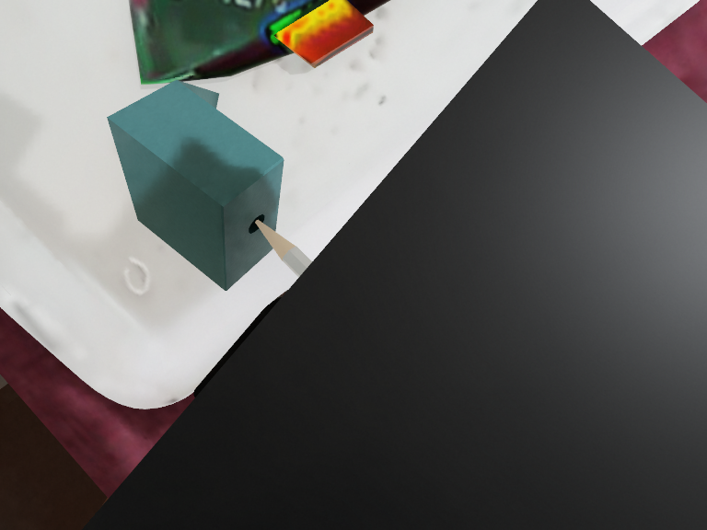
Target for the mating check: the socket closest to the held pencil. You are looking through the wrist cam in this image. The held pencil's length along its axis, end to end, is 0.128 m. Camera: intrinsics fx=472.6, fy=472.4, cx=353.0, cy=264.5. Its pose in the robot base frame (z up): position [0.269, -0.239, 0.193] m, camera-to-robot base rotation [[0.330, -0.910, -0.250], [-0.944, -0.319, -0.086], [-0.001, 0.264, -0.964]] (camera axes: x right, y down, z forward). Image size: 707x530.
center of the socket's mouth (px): (256, 224)
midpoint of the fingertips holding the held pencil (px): (412, 375)
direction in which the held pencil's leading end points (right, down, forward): [-0.71, -0.68, 0.17]
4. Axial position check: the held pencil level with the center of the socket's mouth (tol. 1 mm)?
yes
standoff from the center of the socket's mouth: 0.2 mm
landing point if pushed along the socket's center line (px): (256, 220)
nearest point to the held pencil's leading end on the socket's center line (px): (257, 224)
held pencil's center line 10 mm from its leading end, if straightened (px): (282, 241)
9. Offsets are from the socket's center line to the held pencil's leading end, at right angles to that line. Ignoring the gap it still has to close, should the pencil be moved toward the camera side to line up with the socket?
No
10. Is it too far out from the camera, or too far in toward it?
Too far in toward the camera, 1.7 mm.
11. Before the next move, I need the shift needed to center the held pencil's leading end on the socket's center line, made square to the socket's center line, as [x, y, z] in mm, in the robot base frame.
[-1.2, -0.2, -1.4]
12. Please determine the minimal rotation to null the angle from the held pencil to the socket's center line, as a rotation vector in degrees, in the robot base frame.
[2, 2, 6]
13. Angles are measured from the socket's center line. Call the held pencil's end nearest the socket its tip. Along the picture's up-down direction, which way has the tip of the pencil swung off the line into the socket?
Upward
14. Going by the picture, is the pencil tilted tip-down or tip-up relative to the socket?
tip-up
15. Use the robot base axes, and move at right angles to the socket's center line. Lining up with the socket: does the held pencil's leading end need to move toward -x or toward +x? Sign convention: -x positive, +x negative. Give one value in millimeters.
1.2
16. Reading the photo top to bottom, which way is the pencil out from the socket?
Toward the top
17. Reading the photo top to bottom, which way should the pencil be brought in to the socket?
Toward the bottom
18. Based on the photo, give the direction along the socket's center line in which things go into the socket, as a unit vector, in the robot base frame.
[0.24, 0.92, -0.32]
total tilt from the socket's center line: 7°
